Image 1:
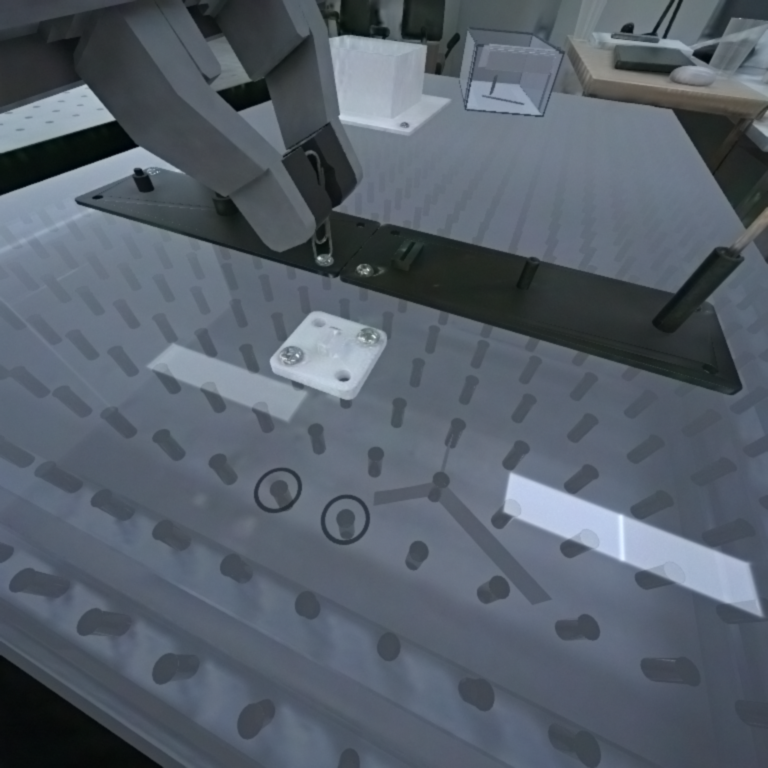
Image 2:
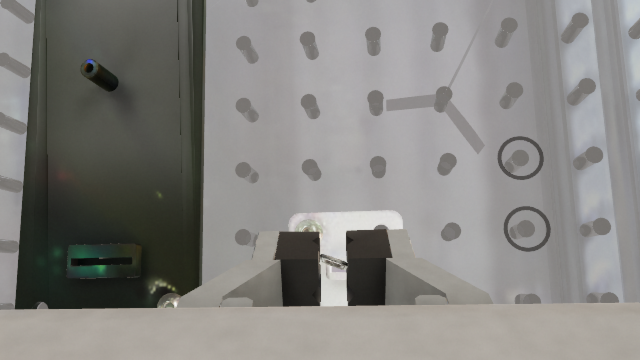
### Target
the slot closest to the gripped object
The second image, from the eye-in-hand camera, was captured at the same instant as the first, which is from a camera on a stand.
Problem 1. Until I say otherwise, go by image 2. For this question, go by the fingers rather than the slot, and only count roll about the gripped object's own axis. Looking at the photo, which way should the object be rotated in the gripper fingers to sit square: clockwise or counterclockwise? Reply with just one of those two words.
counterclockwise
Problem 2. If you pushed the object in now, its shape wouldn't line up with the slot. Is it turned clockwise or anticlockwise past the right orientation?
It's turned clockwise past it.
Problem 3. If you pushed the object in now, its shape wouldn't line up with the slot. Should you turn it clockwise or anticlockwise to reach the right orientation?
Turn it anticlockwise.
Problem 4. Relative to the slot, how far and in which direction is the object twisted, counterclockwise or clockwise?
It's twisted 21° clockwise.
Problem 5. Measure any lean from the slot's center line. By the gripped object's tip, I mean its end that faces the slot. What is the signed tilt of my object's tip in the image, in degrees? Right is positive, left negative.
-5°
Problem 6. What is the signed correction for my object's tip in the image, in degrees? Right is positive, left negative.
5°
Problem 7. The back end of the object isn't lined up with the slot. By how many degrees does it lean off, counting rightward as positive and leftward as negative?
+5°
